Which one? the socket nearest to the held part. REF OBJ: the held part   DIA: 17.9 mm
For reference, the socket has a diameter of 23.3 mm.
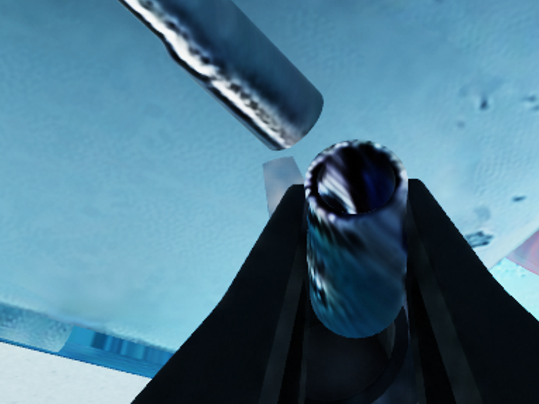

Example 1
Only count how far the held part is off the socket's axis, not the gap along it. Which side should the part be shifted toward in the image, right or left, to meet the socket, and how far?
Left, 5 mm
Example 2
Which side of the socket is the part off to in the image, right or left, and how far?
Right, 5 mm
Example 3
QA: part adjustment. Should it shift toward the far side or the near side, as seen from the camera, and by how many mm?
Near side, 6 mm
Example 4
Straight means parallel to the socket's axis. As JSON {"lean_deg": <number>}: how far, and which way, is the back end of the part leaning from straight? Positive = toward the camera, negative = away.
{"lean_deg": 4.4}
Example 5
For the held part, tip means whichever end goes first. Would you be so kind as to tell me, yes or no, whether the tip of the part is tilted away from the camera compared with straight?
Yes
